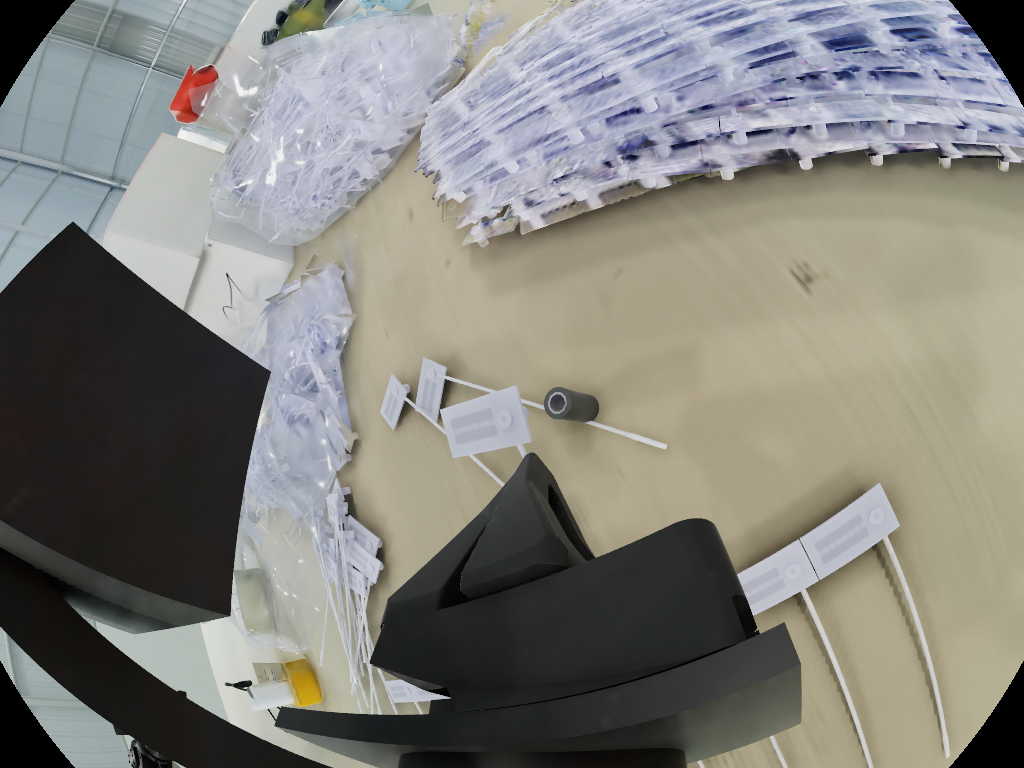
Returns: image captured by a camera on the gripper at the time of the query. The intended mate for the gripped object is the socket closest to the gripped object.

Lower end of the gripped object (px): (522, 413)
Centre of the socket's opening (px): (557, 402)
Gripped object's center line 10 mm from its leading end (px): (506, 418)
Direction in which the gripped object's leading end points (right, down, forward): [0.56, -0.10, 0.82]
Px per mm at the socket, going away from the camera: 1.9
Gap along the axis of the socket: 29.8 mm
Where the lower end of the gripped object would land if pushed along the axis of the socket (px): (562, 418)

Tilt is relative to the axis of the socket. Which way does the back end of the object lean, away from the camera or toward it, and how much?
Toward the camera, 5 degrees.

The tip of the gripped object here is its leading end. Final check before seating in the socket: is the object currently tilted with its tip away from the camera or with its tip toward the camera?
It is tilted with its tip 5° away from the camera.

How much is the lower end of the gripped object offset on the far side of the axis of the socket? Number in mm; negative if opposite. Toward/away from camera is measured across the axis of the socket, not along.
-4.1

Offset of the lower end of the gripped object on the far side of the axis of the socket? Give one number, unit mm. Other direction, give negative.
-4.1

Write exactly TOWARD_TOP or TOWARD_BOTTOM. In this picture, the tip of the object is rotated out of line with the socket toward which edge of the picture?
TOWARD_TOP

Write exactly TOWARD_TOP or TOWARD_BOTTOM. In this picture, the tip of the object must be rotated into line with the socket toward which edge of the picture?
TOWARD_BOTTOM
